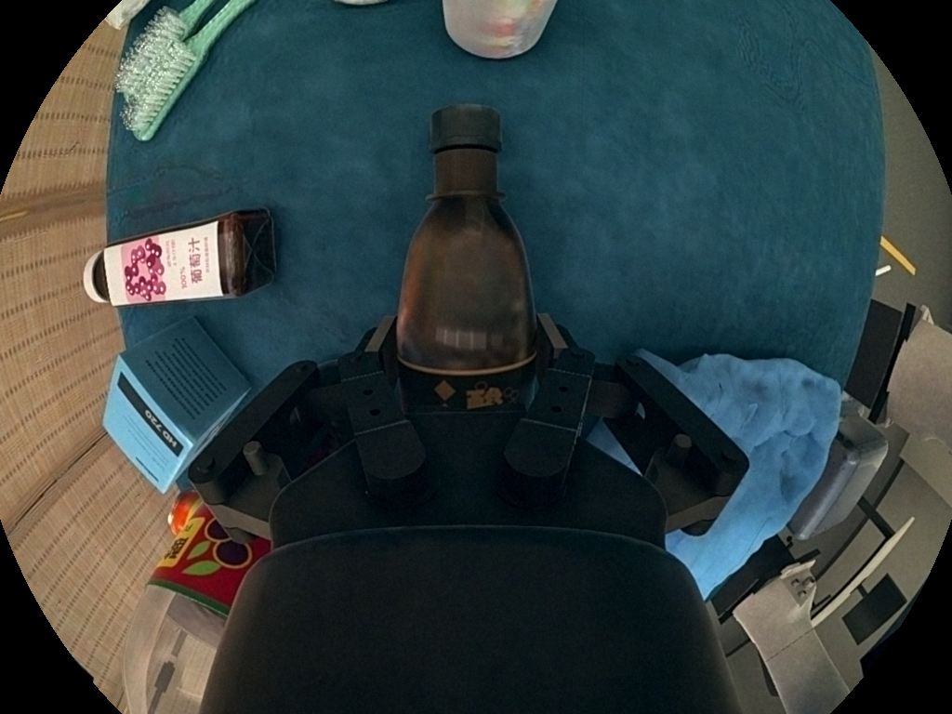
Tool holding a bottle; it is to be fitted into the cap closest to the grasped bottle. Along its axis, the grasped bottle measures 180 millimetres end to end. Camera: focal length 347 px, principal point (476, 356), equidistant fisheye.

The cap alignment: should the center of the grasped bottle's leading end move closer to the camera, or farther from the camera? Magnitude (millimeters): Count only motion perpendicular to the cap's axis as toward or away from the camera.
Hard to tell from this view: somewhere between 4.0 mm farther and 15.0 mm farther. A closer look or another angle would help.
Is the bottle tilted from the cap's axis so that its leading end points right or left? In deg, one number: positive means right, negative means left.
0
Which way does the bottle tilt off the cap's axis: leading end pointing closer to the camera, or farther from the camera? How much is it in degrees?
farther, 4°
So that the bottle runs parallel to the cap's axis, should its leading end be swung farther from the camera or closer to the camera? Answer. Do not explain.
closer
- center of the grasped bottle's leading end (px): (465, 156)
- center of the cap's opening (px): (465, 151)
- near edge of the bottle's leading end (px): (465, 148)
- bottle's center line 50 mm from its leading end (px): (466, 278)
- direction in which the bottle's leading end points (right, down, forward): [-0.01, -0.95, -0.32]
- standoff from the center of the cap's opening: 4.9 mm
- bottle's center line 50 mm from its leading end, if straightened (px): (467, 276)
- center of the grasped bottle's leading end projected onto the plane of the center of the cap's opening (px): (465, 145)
